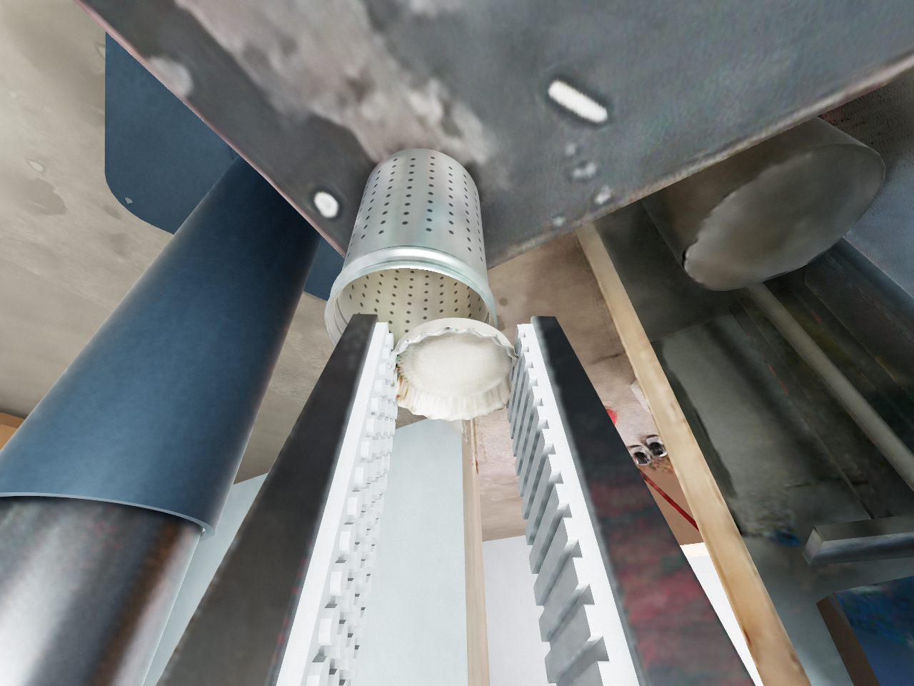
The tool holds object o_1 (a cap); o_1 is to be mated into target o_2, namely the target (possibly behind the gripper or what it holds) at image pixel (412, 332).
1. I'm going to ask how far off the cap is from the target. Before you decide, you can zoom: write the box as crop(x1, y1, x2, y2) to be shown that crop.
crop(280, 80, 710, 510)
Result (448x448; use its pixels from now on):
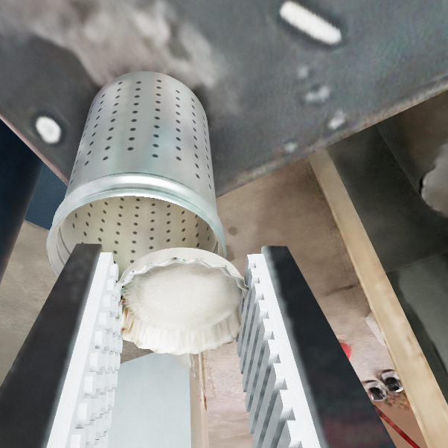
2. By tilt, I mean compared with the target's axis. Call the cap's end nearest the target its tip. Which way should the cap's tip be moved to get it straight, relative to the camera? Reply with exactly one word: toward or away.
toward
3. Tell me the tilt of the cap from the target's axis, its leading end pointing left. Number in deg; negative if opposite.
-1
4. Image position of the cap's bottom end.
[181, 290]
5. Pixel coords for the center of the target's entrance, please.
[138, 263]
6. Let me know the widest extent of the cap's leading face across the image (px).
126
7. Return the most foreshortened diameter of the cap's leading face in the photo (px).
83
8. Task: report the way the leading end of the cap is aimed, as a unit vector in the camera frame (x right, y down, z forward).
[-0.01, -0.72, 0.69]
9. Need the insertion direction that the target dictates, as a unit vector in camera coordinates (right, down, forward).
[-0.02, -0.77, 0.63]
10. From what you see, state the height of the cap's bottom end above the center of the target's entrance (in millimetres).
7.4
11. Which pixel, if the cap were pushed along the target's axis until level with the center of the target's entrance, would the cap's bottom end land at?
[180, 263]
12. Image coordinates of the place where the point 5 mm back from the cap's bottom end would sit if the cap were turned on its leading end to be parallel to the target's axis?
[181, 311]
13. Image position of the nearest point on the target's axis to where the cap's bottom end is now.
[136, 291]
